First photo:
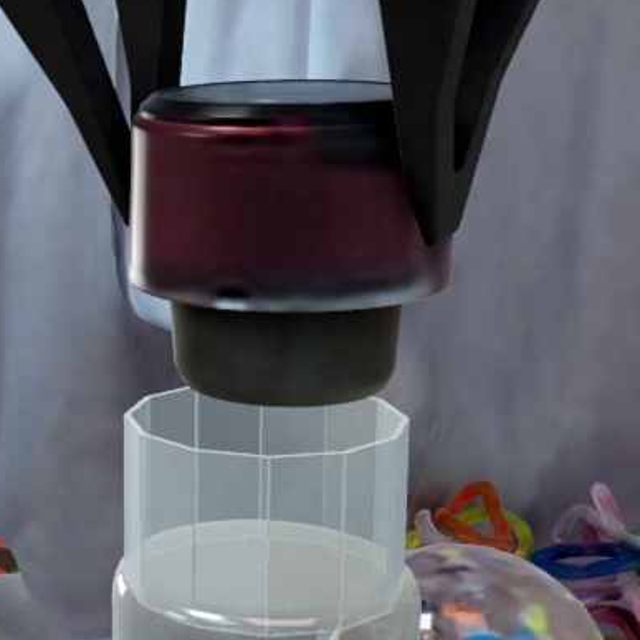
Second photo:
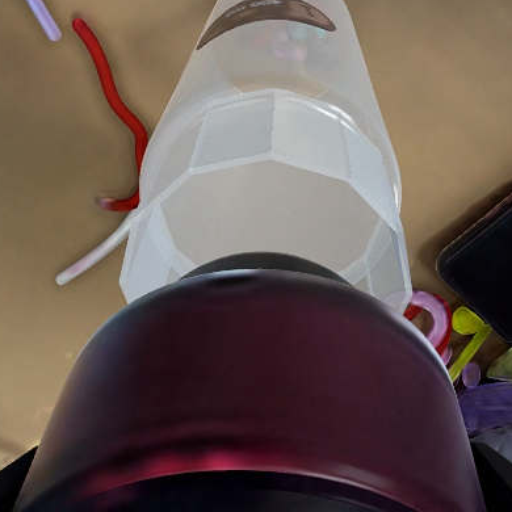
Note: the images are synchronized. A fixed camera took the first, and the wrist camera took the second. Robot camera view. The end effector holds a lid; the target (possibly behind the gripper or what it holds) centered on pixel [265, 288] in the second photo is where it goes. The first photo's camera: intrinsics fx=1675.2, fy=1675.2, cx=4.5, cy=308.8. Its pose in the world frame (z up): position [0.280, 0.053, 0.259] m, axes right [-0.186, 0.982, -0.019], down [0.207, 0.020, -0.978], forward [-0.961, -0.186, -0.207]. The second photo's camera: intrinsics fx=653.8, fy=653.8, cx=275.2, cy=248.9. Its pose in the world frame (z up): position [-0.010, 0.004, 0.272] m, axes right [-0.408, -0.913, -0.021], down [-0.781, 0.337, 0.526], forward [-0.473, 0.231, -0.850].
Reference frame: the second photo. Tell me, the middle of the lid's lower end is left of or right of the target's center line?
right

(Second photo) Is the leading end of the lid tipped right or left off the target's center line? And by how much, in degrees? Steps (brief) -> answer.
Leading end at (265, 339)
30 mm back along its center line: (259, 450)
If it were straight, that would be at (259, 451)
The difference has a component of 0.8 px left
At about 5.79 px/mm, that's 0.8 / 5.79 = 0.1 mm
Its rear end leans asin(0.1 / 30) = 0° that way
Final answer: 0 degrees

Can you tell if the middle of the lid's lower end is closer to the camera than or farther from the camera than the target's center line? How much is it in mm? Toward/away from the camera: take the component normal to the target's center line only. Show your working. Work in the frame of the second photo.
The second photo: leading end at (265, 339), target at (265, 288)
The first photo: leading end at (283, 382), target at (265, 416)
Let g be the gap along the axis, d the offset away from the second photo's camera, and s the offset to the right in the second photo
s ≈ 0.7 mm
In the second photo it looks 10.7 mm out along the axis: 0.58 g + 0.82 d = 10.7
In the first photo it looks 7.8 mm out along the axis: 0.96 g + 0.24 d + 0.13 s = 7.8
Solving: g = 5.8 mm, d = 9.0 mm
Final answer: farther, 9.0 mm

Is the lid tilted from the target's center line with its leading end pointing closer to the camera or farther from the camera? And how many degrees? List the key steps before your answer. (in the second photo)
If it were straight, the lid would be seen about 40° from end-on
It's seen about 39° from end-on
Its rear end leans 40 - 39 = 1° closer to the camera, so its leading end points farther from the camera
Final answer: farther, 1 degree
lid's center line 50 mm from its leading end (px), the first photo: (287, 160)
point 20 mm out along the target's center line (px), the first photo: (266, 328)
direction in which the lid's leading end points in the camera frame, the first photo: [0.02, 0.98, 0.21]
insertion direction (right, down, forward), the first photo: [0.02, 0.98, 0.21]
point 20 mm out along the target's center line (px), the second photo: (261, 350)
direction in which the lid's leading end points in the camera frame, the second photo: [0.02, -0.52, 0.85]
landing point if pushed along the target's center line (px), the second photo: (266, 322)
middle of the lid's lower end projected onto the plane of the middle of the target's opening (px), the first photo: (282, 407)
